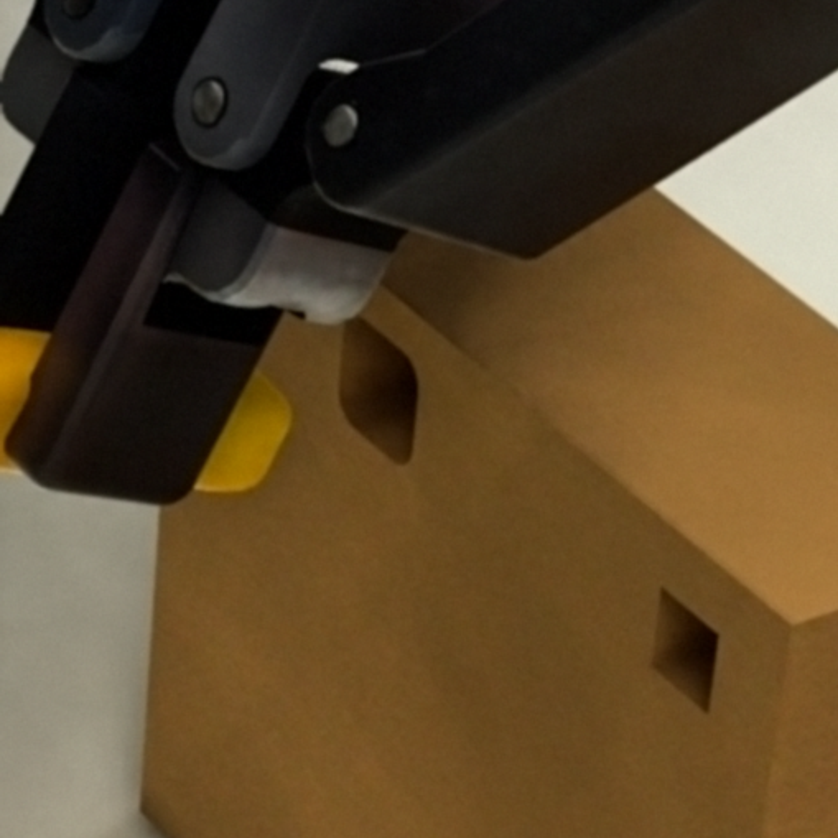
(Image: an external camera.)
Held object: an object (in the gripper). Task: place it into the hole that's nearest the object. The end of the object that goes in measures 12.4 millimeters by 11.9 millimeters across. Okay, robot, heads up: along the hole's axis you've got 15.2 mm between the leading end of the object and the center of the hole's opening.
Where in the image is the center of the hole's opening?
(377, 390)
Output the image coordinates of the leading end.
(257, 425)
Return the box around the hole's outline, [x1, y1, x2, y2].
[338, 315, 418, 464]
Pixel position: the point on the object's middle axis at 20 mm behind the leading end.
(112, 410)
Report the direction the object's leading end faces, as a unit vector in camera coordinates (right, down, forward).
[0.66, 0.05, 0.75]
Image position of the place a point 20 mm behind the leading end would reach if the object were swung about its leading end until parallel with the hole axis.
(93, 472)
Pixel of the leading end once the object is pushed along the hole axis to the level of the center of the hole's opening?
(377, 391)
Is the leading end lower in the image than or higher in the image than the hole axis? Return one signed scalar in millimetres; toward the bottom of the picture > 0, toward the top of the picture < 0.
0.2
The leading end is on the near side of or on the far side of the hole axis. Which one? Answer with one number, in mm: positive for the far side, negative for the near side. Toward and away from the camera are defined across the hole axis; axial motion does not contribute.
0.3
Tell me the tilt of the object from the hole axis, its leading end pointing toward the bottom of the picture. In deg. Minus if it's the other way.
16
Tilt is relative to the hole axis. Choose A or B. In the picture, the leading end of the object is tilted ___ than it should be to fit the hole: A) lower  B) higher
A
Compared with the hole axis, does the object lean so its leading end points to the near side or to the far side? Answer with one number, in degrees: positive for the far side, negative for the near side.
15
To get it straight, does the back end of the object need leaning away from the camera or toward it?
Away from the camera
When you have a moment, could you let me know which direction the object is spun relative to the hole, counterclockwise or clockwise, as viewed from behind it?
Clockwise
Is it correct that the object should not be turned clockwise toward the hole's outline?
Yes
